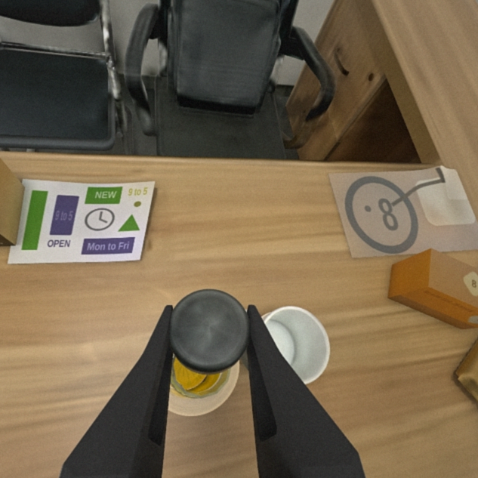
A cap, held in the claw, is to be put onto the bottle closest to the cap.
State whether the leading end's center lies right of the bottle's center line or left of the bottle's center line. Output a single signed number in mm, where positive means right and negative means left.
1.5
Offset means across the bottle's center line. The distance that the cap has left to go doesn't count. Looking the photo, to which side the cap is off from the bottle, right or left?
Right
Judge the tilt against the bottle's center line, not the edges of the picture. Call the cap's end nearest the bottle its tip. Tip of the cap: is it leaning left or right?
Right.
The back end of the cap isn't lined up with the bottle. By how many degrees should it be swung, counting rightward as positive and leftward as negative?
+8°
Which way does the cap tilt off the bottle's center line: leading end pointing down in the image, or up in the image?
Down
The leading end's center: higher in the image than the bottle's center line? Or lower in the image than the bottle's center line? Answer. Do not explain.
Higher
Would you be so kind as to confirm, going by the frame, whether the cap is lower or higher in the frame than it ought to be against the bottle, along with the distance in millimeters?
Higher, 16.3 mm
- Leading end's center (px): [208, 334]
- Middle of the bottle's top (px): [201, 365]
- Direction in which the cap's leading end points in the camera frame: [-0.05, 0.41, 0.91]
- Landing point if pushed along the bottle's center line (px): [204, 336]
